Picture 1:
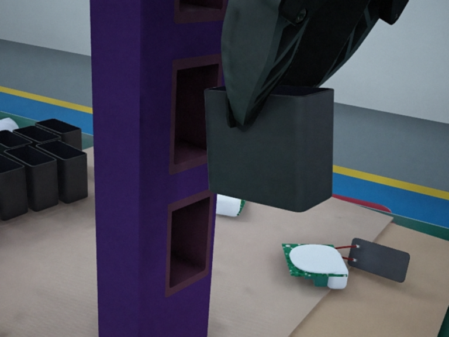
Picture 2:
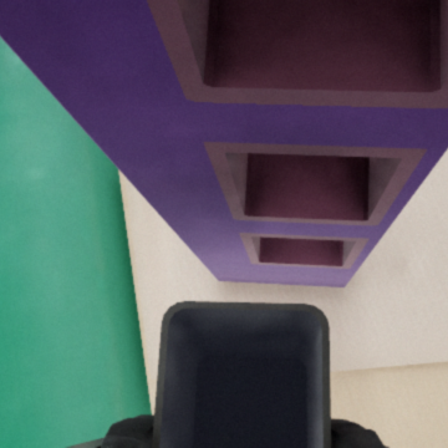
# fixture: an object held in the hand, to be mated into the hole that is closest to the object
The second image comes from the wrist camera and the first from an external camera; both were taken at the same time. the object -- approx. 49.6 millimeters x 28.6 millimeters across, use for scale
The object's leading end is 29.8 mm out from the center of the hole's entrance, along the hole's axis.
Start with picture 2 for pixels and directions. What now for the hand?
Tilt the object's back end 9° away from the viewer, pivoting on its leading end. Move the object 10.9 mm to the right and 2.0 mm toward the viewer. Then slide it straight in.
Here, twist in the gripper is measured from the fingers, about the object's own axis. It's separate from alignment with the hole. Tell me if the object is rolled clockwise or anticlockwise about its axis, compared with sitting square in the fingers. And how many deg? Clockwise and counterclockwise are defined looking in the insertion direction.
1° anticlockwise
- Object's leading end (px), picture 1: (222, 136)
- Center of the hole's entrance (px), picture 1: (196, 114)
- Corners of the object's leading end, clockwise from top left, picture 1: (201, 89), (238, 82), (241, 178), (206, 191)
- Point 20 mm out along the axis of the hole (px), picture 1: (223, 123)
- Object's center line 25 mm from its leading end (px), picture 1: (263, 142)
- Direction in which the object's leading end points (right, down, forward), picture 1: [-0.76, -0.15, 0.63]
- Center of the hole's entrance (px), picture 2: (308, 192)
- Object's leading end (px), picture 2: (249, 331)
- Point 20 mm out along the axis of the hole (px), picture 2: (304, 286)
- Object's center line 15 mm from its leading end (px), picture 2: (247, 406)
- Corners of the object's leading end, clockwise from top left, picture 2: (168, 300), (323, 303), (307, 354), (197, 351)
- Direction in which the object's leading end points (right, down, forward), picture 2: [0.03, -0.93, 0.36]
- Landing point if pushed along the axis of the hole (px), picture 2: (257, 192)
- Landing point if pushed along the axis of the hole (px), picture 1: (181, 121)
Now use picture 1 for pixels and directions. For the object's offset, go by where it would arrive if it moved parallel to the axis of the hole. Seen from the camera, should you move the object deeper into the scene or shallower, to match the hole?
Deeper
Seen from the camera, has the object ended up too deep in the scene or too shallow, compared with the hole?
Too shallow
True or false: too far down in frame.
True
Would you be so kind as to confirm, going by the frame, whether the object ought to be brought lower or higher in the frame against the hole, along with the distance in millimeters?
Higher, 6.1 mm
